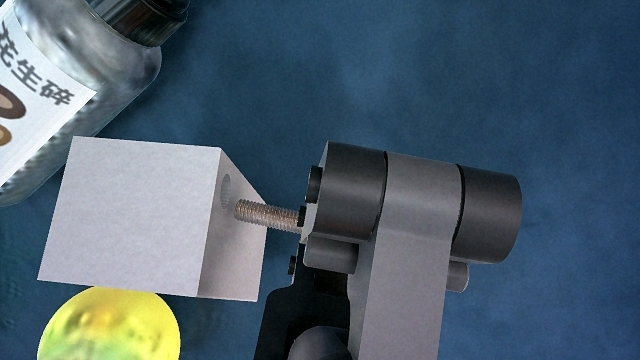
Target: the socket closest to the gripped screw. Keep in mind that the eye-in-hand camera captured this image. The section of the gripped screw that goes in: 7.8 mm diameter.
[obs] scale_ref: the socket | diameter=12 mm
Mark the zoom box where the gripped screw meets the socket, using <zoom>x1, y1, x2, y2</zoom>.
<zoom>180, 130, 310, 260</zoom>
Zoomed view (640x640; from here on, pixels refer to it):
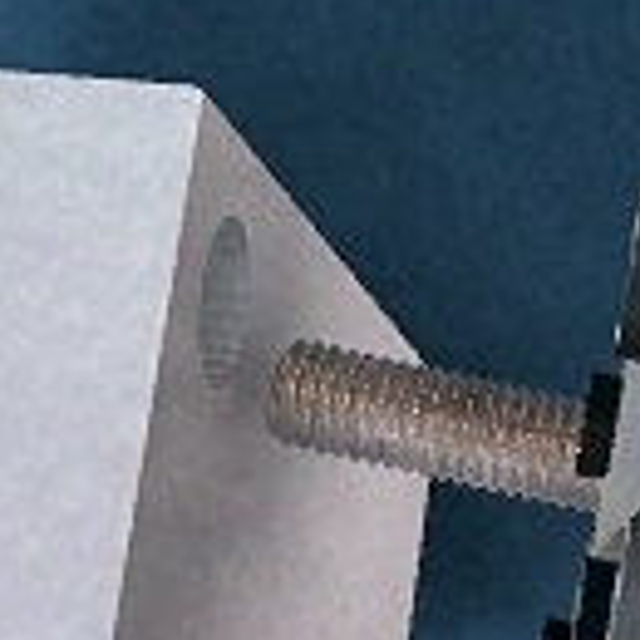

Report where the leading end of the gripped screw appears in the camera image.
(278, 388)

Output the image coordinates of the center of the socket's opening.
(225, 301)

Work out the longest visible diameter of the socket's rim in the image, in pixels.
174 px

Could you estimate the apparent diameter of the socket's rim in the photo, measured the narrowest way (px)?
49 px

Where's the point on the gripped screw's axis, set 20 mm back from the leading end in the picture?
(553, 448)

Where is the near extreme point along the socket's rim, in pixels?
(200, 297)

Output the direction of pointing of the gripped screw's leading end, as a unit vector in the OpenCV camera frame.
[-0.98, -0.21, 0.02]

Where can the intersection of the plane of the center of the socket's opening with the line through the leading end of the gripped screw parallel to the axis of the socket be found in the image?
(237, 384)

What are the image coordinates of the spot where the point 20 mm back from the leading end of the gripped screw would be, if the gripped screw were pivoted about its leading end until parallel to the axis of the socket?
(557, 414)

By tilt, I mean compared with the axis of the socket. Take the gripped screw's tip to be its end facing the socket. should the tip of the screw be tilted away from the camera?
yes

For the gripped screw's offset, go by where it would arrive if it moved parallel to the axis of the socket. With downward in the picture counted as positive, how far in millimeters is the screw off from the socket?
+5.7 mm

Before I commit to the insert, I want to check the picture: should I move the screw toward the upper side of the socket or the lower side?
Move it toward the upper side in the picture.

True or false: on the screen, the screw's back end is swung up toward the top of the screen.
False

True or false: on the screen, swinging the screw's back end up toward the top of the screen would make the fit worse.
False

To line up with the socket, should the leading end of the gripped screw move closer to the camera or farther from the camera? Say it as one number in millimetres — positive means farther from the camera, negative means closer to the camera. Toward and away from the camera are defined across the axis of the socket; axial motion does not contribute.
-5.2

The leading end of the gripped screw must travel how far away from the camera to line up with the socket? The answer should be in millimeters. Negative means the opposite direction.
-5.2
